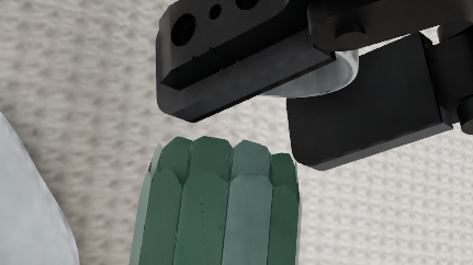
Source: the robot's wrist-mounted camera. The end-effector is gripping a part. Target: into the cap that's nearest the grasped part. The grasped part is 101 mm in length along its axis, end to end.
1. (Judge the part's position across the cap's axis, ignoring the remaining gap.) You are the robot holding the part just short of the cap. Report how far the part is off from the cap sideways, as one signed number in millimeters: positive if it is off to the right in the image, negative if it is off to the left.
-7 mm

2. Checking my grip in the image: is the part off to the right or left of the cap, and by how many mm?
Left, 7 mm

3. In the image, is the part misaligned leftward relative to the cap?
Yes

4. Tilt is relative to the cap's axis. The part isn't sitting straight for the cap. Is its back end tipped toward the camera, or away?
Toward

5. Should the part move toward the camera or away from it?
away

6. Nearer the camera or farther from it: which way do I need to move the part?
Farther from it.
